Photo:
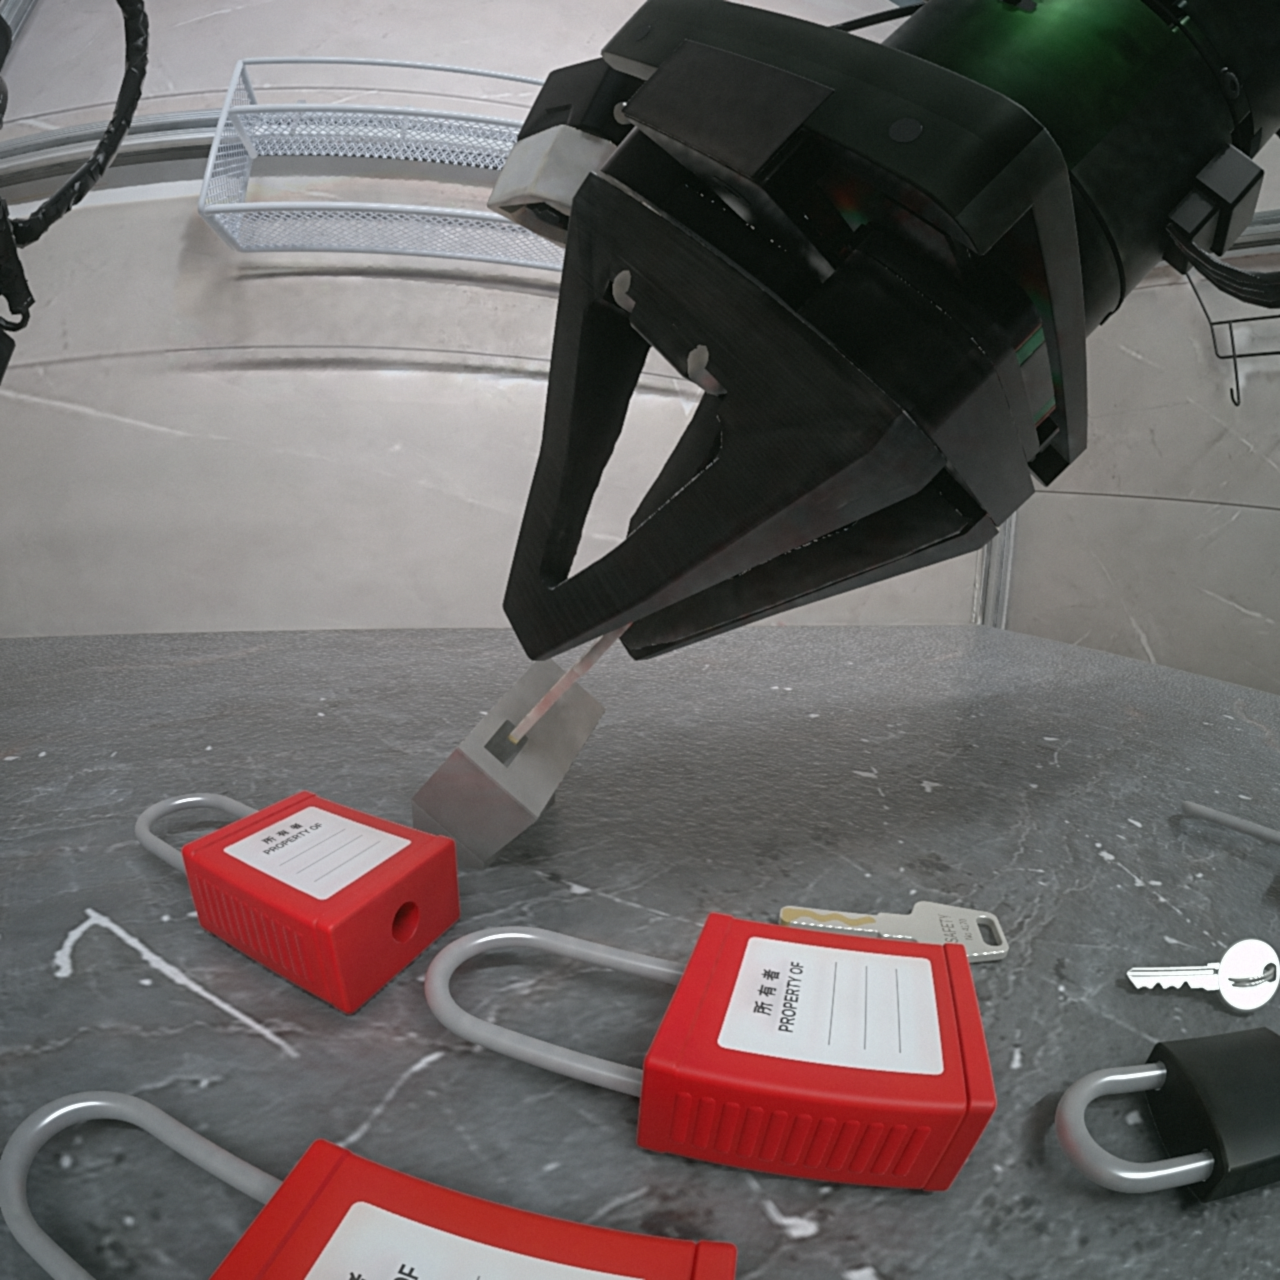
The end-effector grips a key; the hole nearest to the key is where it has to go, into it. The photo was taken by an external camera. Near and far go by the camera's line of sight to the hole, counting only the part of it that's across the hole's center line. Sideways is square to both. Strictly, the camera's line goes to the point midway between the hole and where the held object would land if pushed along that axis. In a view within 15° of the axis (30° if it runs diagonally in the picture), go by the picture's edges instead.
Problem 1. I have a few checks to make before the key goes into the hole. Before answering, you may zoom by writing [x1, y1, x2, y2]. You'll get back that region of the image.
[450, 630, 590, 770]
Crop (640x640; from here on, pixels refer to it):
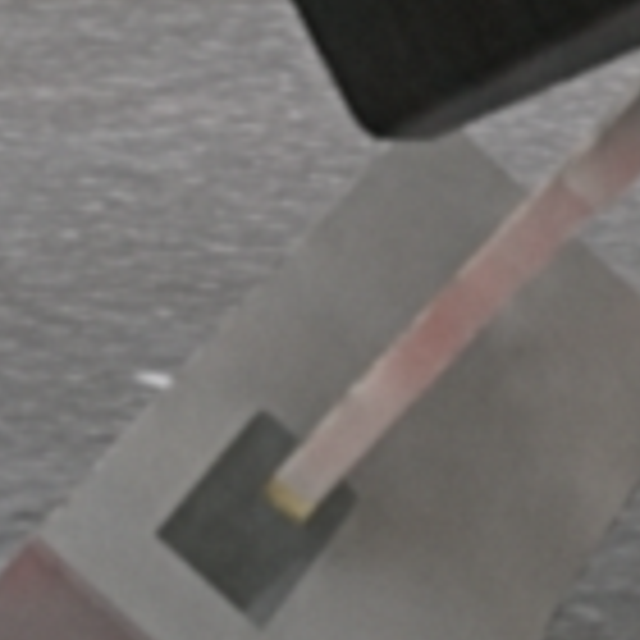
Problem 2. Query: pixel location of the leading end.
[296, 486]
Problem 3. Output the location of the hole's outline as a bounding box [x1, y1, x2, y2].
[152, 404, 363, 631]
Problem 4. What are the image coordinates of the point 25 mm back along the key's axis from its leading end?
[573, 189]
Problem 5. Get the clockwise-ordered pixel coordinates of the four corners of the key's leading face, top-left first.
[309, 435], [343, 466], [283, 539], [247, 507]
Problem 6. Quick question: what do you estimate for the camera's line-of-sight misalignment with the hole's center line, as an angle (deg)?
45 degrees
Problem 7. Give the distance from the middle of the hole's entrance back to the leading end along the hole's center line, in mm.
1.3 mm
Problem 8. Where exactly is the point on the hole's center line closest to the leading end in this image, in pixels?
[274, 501]
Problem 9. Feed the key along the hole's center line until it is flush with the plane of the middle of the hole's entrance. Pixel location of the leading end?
[283, 499]
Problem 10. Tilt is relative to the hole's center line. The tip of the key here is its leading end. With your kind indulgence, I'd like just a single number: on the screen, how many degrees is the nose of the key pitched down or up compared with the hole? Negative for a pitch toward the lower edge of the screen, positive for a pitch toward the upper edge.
-2°
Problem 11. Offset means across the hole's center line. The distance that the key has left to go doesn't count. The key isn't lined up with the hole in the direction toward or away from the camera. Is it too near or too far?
Too far
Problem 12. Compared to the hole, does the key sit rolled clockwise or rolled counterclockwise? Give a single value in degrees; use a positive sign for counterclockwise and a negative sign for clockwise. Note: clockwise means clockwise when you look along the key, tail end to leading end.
-1
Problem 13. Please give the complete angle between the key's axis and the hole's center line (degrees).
2 degrees
